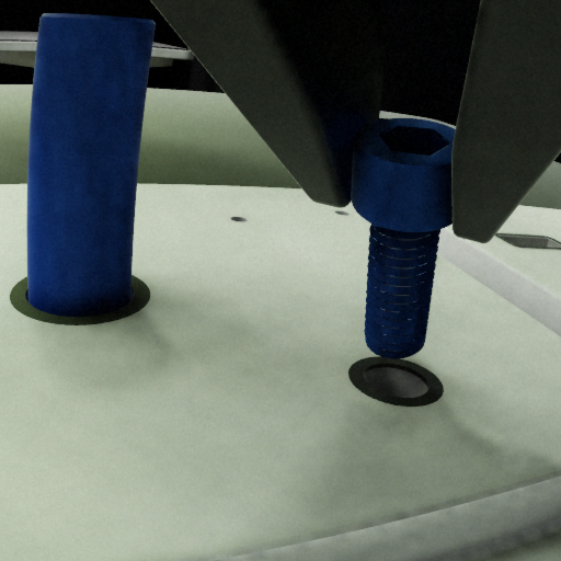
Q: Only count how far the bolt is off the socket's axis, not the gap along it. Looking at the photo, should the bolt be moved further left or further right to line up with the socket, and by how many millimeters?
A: Further right, 1 mm

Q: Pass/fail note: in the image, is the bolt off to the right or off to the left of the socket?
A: Off to the left

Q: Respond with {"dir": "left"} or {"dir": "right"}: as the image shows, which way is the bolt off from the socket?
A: {"dir": "left"}

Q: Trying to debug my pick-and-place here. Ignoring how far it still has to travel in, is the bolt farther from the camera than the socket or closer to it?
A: Farther

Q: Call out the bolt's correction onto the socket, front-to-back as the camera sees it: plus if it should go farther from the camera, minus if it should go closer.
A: -2 mm

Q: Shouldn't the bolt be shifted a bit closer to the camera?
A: Yes

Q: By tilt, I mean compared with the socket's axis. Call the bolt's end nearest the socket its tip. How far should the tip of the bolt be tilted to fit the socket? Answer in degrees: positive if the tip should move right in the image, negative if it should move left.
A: -5.1°

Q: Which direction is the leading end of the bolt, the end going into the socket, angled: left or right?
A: right

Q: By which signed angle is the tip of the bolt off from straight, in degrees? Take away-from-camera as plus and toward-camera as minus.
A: +17.6°
